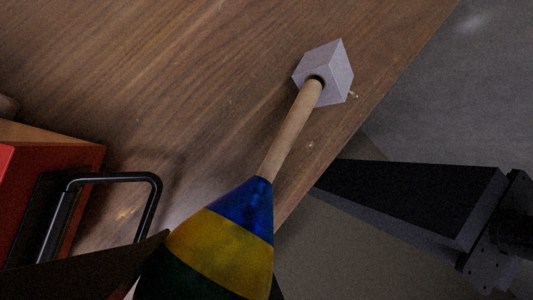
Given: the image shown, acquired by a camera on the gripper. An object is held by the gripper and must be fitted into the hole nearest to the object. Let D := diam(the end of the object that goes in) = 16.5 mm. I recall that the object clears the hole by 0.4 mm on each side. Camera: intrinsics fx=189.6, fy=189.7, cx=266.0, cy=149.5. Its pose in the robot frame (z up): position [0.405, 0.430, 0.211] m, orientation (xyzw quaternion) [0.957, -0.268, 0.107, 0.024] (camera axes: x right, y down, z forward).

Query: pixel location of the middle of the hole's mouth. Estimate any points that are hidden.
(314, 83)
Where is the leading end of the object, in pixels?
(314, 84)
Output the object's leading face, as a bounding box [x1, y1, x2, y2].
[306, 77, 322, 91]
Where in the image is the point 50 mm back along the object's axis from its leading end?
(292, 125)
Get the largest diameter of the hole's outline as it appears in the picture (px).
19 px
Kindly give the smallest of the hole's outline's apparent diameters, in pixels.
16 px
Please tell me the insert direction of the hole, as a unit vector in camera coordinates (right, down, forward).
[0.42, -0.79, 0.45]
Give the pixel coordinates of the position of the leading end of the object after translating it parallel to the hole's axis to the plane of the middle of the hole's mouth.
(317, 79)
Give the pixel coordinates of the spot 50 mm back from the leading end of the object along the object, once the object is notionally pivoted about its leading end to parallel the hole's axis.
(294, 127)
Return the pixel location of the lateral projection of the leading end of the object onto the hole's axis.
(312, 88)
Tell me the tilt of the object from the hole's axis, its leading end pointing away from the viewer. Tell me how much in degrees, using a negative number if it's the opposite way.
0
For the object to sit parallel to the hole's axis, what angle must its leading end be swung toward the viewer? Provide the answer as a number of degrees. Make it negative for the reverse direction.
0
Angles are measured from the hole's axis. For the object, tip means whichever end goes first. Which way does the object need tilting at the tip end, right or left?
Left
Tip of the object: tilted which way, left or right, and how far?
2° to the right
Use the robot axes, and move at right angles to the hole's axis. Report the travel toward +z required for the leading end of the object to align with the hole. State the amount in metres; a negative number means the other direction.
-0.0041
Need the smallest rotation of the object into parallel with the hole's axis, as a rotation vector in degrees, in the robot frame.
[1, 0, 2]
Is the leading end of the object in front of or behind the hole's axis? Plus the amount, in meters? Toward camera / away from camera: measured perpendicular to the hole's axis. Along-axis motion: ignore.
In front, 0.0044 m
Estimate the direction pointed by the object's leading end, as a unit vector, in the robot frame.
[0.86, 0.38, -0.34]
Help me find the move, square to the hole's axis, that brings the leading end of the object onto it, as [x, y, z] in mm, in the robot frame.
[-0.9, -1.5, -4.1]
